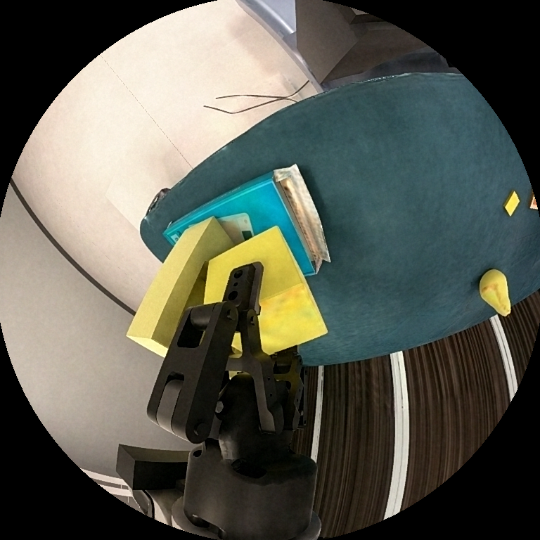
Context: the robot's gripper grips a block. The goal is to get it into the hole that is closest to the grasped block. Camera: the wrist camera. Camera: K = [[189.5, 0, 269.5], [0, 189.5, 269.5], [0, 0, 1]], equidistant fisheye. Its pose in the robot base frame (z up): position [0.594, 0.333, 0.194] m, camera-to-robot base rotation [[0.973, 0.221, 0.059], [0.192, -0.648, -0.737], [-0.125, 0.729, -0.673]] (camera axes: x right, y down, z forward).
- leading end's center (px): x=229, y=312
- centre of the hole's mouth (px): x=217, y=313
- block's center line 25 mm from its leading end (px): x=254, y=301
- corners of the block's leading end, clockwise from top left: x=207, y=261, x=247, y=303, x=254, y=360, x=200, y=327
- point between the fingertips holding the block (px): x=271, y=296
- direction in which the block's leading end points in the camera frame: [-0.89, 0.43, 0.16]
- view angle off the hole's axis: 49 degrees
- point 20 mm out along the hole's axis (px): x=234, y=311
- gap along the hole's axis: 14.7 mm
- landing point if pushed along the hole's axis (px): x=217, y=313
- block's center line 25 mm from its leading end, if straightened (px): x=254, y=309
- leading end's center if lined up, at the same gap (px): x=230, y=312

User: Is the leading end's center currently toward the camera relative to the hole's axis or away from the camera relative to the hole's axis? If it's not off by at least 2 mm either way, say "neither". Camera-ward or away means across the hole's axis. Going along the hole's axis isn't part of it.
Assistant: neither

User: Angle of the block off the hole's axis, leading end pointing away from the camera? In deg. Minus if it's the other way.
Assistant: -10

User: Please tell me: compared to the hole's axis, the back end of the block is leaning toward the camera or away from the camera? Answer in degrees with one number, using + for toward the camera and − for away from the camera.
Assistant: -10

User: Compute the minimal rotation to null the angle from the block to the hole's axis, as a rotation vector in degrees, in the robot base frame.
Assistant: [11, -15, 0]

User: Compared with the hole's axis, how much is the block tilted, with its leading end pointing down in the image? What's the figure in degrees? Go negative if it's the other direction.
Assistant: 15

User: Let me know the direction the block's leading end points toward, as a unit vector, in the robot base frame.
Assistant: [-0.76, -0.57, 0.31]
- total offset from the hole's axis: 0.2 mm
